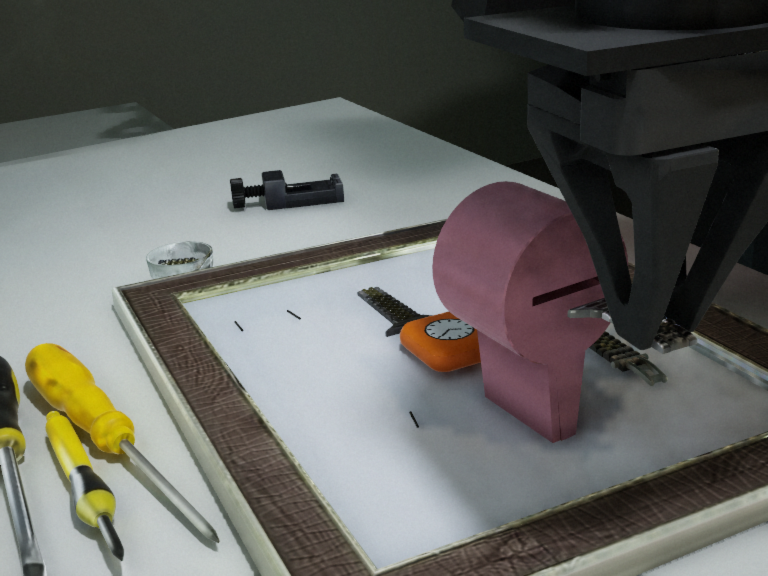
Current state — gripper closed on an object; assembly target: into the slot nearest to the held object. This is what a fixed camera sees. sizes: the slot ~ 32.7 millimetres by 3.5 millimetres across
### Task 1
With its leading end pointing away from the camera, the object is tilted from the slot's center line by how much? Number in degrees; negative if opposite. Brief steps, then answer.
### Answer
If it were straight, the object would be seen about 49° from end-on
It's seen about 50° from end-on
Its back end leans 50 - 49 = 1° away from the camera, so its leading end points towards the camera
Answer: -1

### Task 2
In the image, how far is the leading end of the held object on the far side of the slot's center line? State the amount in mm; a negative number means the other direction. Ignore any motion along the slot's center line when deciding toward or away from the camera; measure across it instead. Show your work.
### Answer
Leading end at (603, 300), slot at (568, 290)
Gap along the axis ≈ 16.7 mm
Pushed straight in, it lands at (571, 285)
Its miss has a component of 0.2 px away from the camera
Scale that way ≈ 1.94 px/mm
Offset = 0.2 / 1.94 = 0.1 mm
Answer: 0.1

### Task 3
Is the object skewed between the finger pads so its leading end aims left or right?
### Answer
left

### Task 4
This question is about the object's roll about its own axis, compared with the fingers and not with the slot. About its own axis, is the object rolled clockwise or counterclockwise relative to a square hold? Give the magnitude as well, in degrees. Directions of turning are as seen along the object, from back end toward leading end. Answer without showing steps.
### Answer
0°

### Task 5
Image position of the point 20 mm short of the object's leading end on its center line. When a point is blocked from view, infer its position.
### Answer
(645, 322)

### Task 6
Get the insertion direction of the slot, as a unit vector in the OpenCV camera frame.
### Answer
[-0.51, -0.32, 0.80]
